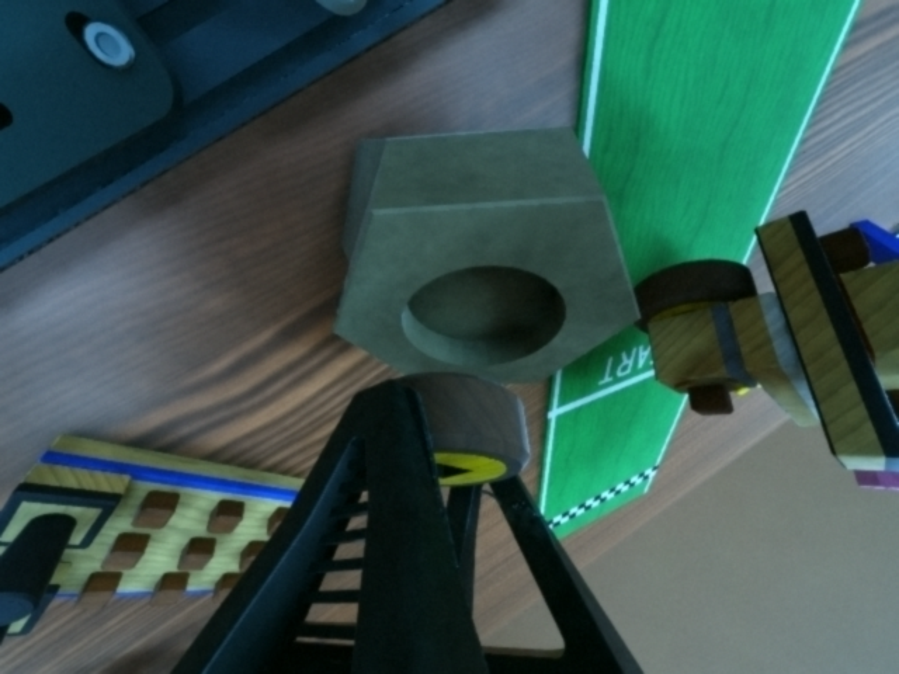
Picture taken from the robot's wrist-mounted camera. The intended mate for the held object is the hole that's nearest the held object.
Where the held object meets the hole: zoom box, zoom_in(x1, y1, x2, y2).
zoom_in(240, 110, 660, 530)
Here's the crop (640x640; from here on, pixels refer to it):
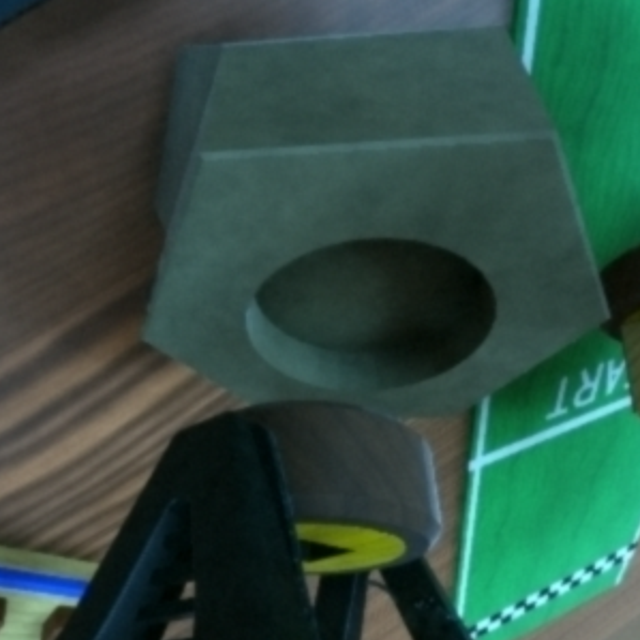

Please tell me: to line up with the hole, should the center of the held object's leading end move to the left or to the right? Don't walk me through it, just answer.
Right

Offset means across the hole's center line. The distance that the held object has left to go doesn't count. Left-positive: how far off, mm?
14.3 mm

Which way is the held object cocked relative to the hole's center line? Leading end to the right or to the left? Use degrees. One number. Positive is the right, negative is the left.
0

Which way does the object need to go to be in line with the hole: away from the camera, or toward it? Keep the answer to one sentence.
It needs to go toward the camera.

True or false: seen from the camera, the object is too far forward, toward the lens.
False
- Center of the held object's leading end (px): [306, 452]
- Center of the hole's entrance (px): [369, 330]
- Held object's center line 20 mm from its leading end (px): [305, 550]
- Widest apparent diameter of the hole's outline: 249 px
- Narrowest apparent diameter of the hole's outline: 151 px
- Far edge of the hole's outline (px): [365, 391]
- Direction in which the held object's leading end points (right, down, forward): [-0.01, -0.82, 0.58]
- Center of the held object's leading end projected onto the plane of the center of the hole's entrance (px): [307, 367]
